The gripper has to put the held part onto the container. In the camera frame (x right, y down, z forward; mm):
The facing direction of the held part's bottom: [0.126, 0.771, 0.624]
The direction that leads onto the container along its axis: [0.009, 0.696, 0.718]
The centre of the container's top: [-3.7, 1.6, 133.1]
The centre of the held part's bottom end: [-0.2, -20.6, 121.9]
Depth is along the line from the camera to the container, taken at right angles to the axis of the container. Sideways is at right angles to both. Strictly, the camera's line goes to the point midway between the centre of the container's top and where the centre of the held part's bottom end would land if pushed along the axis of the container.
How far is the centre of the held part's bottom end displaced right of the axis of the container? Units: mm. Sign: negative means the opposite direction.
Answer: 3.9
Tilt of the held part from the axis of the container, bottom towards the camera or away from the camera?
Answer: Towards
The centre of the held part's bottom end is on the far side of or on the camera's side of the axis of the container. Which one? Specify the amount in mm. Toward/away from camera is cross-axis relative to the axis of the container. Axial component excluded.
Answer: Far side, 8.1 mm
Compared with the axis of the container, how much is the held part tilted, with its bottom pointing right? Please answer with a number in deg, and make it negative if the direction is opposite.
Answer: 7
